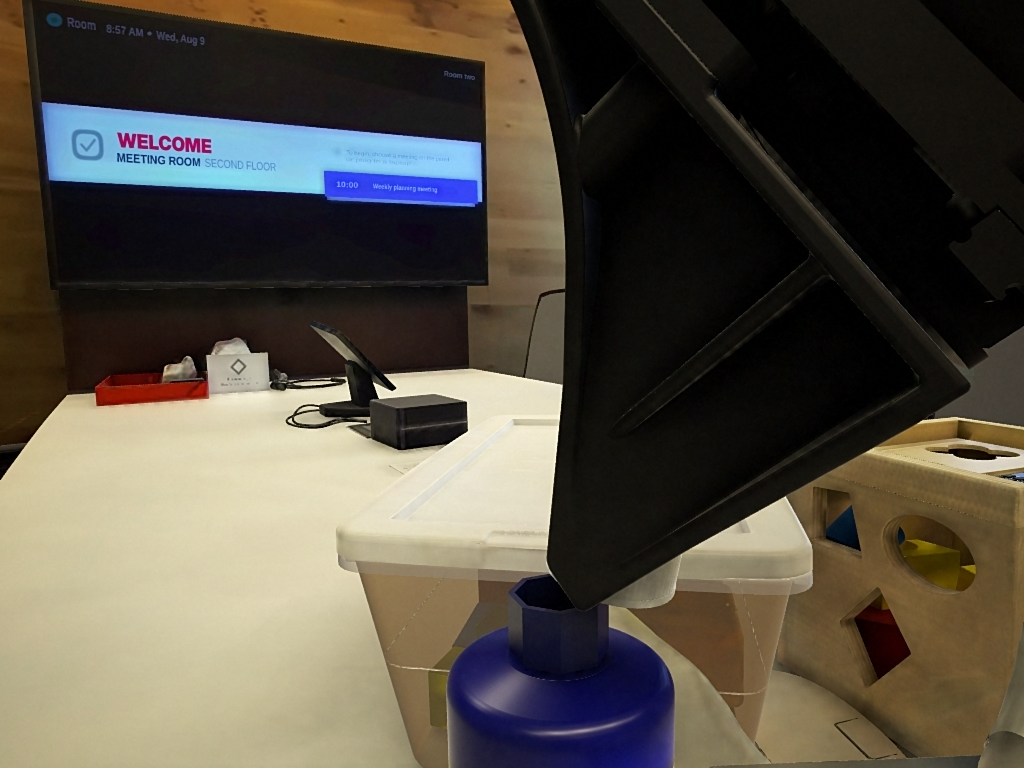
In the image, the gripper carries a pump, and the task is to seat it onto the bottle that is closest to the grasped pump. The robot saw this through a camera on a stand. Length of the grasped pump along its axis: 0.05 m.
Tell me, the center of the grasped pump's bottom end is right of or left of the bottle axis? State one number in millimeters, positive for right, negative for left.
11.3
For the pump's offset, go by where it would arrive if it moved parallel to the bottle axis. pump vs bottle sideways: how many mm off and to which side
11.3 mm, right
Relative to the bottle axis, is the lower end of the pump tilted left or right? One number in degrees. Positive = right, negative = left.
-10.7
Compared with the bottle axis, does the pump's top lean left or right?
Right
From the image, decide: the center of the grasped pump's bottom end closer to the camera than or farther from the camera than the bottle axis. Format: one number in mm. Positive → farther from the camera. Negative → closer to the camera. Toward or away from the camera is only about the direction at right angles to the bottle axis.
-2.4
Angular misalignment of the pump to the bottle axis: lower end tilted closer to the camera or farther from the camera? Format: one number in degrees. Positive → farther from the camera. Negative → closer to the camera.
3.3
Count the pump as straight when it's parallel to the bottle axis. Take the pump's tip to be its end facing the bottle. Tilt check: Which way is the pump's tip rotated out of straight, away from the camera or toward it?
The tip is rotated 3.3° away from the camera.
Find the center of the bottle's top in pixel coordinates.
[557, 591]
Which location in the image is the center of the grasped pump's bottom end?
[609, 575]
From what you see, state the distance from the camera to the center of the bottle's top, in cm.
16.2 cm
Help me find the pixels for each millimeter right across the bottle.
4.5
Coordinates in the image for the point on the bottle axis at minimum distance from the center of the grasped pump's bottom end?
[557, 570]
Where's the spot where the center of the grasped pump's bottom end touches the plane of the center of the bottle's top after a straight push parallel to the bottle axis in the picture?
[609, 597]
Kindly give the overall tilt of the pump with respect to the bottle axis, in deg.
11.2
